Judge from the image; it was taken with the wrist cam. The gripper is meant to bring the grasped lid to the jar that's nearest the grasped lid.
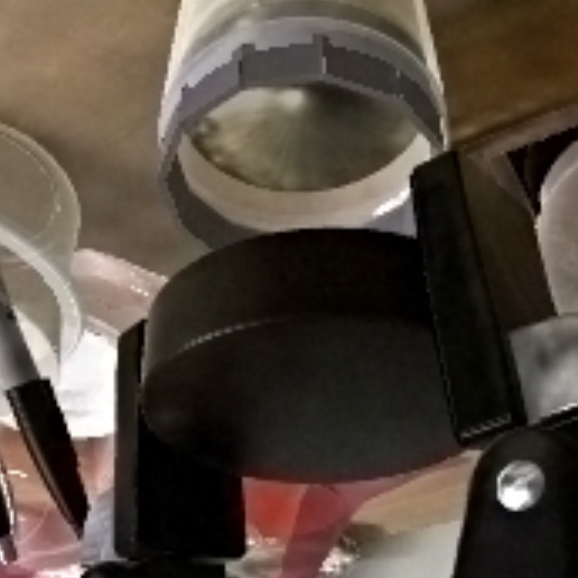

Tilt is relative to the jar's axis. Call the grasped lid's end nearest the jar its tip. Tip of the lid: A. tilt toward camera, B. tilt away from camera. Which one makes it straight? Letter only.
B
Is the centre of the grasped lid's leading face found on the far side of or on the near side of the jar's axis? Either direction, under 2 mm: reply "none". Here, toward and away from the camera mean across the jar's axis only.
Far side
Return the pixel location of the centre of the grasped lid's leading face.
(325, 336)
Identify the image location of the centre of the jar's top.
(304, 190)
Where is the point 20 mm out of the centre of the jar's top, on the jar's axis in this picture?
(306, 291)
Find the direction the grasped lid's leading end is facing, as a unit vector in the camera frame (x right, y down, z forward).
[-0.06, -0.78, 0.63]
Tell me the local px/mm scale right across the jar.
6.3
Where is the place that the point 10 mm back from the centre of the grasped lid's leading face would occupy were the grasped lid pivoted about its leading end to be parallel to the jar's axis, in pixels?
(328, 396)
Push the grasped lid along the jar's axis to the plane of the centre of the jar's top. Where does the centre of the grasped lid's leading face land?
(320, 221)
